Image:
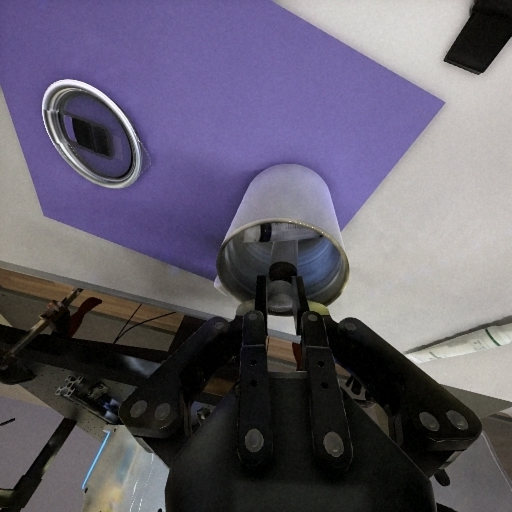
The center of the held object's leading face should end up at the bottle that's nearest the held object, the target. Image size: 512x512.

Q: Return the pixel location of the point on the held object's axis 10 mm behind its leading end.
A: (280, 299)
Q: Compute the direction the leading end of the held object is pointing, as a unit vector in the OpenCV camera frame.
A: [0.04, -0.64, 0.77]
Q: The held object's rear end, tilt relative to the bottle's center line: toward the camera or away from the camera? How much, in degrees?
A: 0.4 degrees away
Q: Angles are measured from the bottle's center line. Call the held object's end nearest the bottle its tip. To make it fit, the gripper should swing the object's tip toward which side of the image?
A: Right
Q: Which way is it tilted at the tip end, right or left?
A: left
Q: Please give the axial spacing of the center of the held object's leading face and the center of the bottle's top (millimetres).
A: 4.8
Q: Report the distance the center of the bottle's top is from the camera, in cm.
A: 17.5 cm
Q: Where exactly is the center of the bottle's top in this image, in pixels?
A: (281, 284)
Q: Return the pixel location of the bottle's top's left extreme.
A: (271, 283)
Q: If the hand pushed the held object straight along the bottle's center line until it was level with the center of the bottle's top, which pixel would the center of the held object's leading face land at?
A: (279, 285)
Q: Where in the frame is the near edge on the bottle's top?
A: (282, 277)
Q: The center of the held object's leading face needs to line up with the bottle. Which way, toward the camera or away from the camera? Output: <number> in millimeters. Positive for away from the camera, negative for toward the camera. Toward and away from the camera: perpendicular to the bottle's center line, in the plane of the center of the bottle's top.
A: -0.8
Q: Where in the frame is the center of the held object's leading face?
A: (279, 289)
